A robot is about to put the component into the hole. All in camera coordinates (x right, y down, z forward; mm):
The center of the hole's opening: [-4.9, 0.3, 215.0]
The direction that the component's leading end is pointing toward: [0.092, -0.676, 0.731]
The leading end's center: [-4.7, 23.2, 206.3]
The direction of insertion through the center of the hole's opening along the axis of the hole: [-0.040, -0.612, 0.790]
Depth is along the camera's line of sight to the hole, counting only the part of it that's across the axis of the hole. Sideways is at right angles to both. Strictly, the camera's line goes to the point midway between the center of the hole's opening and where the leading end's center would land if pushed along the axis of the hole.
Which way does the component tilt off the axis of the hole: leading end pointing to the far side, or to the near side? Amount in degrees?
4.9° to the near side

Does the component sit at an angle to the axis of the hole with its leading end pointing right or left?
right

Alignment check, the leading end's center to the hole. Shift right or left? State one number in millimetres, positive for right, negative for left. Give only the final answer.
0.8

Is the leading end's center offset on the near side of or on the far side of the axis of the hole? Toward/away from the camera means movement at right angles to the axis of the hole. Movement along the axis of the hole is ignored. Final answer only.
far side
